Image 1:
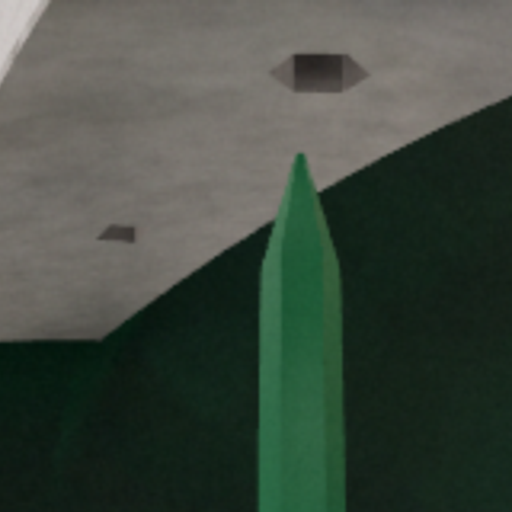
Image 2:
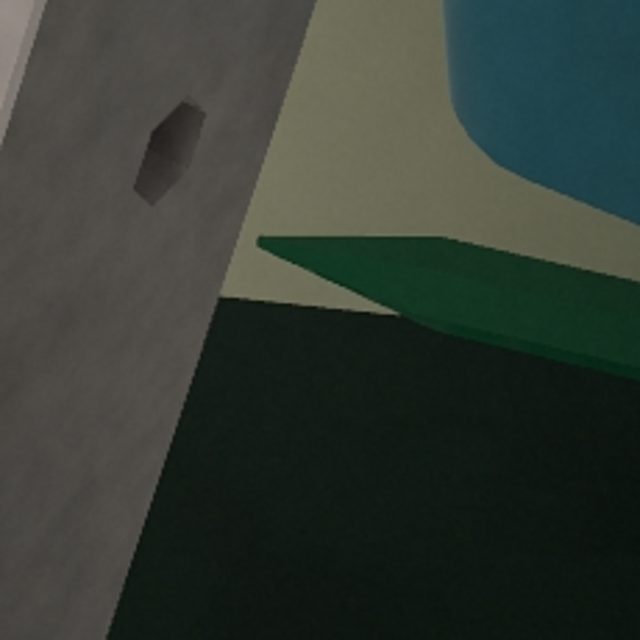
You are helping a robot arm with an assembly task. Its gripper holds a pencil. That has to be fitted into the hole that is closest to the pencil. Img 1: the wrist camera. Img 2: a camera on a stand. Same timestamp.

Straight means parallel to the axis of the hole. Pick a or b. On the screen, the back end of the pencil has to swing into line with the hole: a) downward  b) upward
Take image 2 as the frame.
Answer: a
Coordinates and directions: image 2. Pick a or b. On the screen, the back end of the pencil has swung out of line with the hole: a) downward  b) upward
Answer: b
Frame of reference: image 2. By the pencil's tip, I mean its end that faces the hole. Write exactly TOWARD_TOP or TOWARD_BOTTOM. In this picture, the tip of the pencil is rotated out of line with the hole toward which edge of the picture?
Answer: TOWARD_BOTTOM
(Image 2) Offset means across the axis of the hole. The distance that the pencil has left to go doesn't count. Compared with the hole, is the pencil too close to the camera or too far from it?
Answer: Too far
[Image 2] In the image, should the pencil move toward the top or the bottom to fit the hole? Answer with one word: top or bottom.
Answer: top
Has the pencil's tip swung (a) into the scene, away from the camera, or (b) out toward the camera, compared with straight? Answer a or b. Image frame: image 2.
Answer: a
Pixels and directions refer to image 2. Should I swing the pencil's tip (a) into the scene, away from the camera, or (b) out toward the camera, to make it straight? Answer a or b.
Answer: b
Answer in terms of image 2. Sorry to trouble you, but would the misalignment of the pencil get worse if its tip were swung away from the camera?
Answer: Yes
